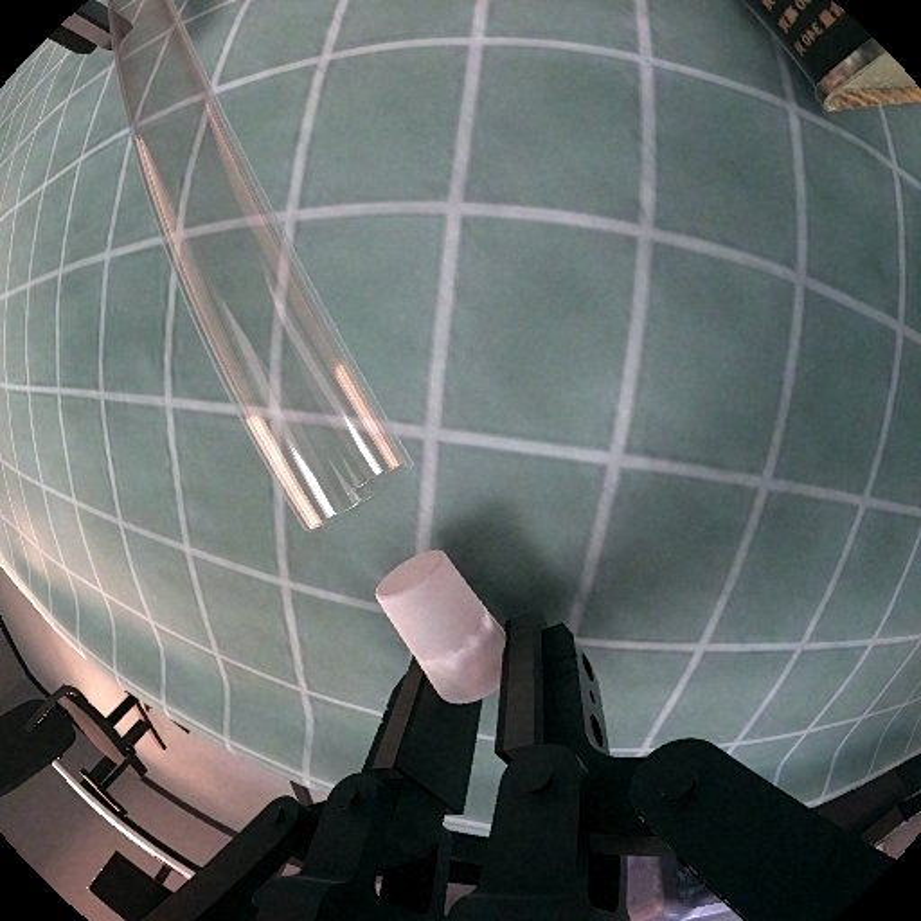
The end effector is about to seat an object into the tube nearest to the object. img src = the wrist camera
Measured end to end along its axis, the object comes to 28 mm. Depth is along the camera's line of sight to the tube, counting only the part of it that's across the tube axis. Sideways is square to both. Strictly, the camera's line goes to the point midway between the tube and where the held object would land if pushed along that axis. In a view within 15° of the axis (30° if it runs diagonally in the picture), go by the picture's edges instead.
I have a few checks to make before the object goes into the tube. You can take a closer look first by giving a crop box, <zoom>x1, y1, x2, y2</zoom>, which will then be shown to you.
<zoom>210, 400, 570, 760</zoom>
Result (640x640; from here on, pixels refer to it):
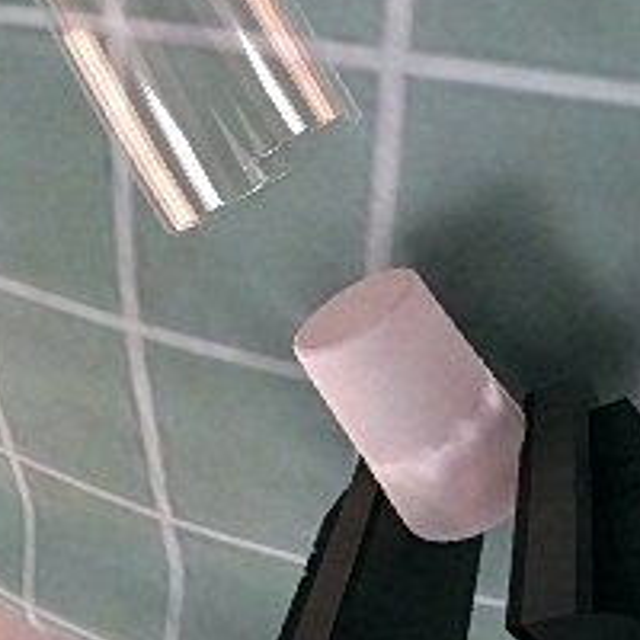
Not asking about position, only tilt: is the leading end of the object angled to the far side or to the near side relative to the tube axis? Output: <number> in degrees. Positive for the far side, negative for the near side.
1
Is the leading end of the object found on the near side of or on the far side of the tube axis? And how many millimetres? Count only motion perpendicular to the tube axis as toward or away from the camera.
Unclear from this view: somewhere between 8.0 mm to the far side and 18.0 mm to the far side. A closer look or another angle would help.
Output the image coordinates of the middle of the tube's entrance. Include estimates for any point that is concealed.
x=264, y=173
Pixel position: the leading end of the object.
x=352, y=307
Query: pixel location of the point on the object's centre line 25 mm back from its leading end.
x=464, y=466
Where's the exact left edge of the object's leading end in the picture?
x=290, y=347
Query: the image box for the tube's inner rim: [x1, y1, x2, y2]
[179, 120, 353, 230]
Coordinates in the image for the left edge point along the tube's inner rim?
x=177, y=228
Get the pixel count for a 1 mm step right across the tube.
11.4
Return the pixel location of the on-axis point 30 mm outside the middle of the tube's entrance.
x=434, y=428
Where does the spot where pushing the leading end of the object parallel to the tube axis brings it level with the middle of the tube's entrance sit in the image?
x=258, y=161
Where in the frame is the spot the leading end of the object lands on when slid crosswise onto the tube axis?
x=374, y=343
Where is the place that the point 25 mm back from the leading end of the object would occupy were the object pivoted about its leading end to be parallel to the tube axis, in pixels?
x=462, y=465
